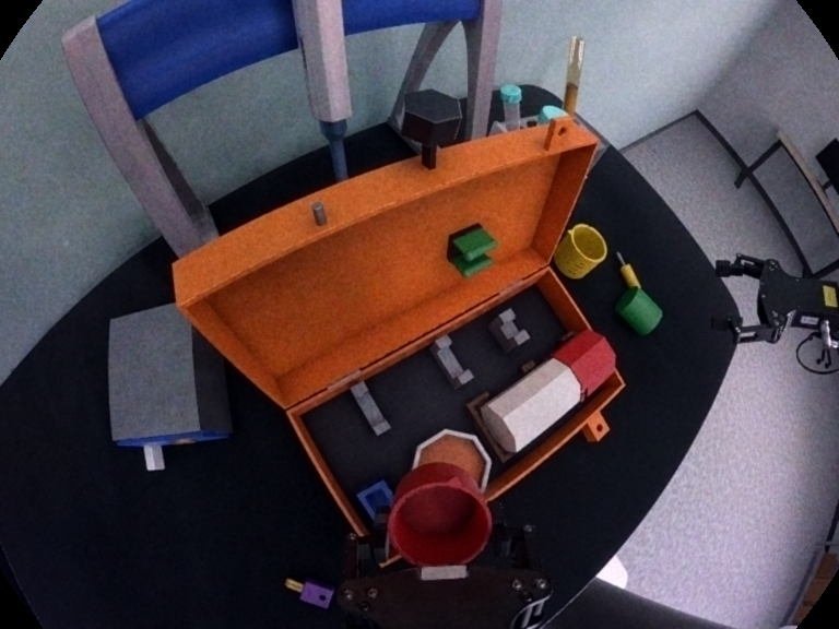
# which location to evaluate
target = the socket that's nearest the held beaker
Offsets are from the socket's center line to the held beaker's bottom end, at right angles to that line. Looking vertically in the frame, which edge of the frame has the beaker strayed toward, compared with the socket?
The bottom edge
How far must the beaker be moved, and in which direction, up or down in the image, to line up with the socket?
14.3 mm up
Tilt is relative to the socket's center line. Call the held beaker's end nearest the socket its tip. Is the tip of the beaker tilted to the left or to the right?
The tip is tilted to the right.
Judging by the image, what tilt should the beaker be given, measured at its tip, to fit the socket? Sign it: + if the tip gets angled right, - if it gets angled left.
-9°
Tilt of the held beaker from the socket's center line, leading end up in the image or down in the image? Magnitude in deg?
up, 10°
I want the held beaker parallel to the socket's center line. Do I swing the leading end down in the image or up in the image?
down
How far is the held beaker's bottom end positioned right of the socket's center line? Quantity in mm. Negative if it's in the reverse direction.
-24.4
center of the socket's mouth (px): [452, 469]
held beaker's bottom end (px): [437, 501]
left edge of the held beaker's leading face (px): [394, 500]
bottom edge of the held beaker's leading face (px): [437, 537]
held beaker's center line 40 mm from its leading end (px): [439, 527]
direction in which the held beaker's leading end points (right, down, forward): [0.02, 0.17, 0.98]
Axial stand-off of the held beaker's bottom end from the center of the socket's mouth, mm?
Hard to tell when looking along the axis: probably 47 to 77 mm. A side view would help.
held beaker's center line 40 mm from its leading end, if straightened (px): [451, 515]
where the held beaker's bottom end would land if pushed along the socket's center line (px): [423, 487]
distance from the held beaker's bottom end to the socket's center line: 28.3 mm
